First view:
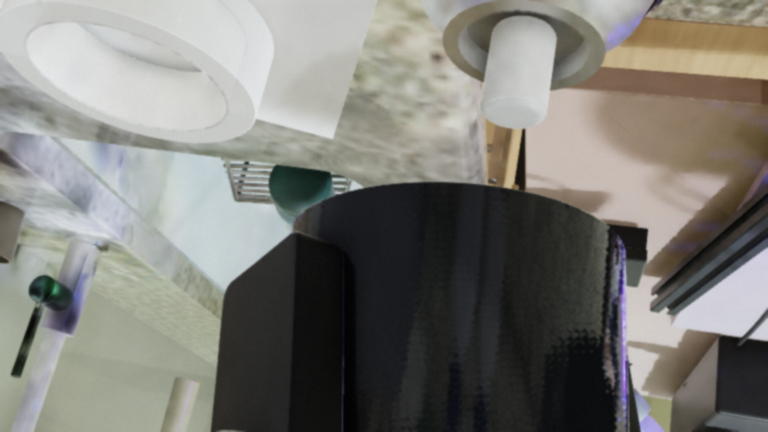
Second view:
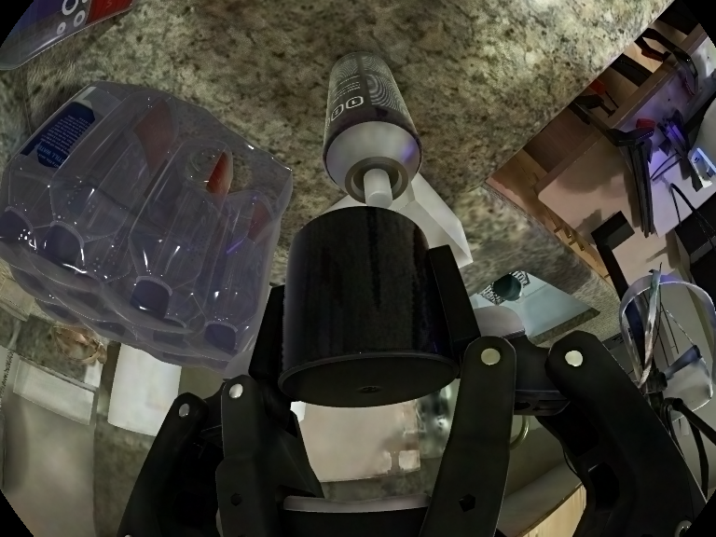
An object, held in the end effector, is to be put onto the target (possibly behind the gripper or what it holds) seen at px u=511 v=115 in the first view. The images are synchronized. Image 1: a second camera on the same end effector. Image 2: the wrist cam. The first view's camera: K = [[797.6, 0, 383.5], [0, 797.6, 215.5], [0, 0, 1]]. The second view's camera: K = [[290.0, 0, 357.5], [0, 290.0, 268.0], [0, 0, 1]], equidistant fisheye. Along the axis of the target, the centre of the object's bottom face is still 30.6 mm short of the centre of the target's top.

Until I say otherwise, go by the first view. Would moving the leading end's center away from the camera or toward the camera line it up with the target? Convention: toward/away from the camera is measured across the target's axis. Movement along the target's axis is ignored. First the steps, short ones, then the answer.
The first view: leading end at [453, 254], target at [511, 115]
The second view: leading end at [359, 261], target at [379, 202]
Let g be the gap along the axis, d the offset away from the first view's camera, and s the offset to the right in the first view
s ≈ -5.7 mm
In the first view it looks 22.8 mm out along the axis: 0.87 g + 0.48 d + 0.01 s = 22.8
In the second view it looks -9.8 mm across the axis (right is positive): 0.74 d + 0.68 s = -9.8
Solving: g = 30.7 mm, d = -8.0 mm
Answer: Away

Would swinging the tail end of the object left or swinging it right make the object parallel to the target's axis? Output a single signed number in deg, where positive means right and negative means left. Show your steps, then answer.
Leading end at [453, 254]
20 mm back along its center line: [445, 381]
If it were straight, that would be at [431, 380]
The difference has a component of 14.4 px right
At about 6.77 px/mm, that's 14.4 / 6.77 = 2.1 mm
Its tail end leans asin(2.1 / 20) = 6° that way, so its leading end points left
Answer: -6

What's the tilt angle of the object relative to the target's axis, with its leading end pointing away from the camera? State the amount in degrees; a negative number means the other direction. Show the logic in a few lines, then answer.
If it were straight, the object would be seen about 71° from end-on
It's seen about 69° from end-on
Its tail end leans 71 - 69 = 2° toward the camera, so its leading end points away from the camera
Answer: 2

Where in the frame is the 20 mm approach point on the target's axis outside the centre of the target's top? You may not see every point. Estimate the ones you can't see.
[495, 217]

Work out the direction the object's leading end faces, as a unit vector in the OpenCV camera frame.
[0.09, -0.91, 0.40]

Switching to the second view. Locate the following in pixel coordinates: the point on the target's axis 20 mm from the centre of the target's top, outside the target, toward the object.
[383, 238]

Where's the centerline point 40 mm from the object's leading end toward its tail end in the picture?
[367, 365]

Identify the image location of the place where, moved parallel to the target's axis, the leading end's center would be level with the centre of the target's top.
[356, 203]

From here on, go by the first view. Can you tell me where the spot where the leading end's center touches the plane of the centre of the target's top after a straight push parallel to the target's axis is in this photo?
[482, 88]
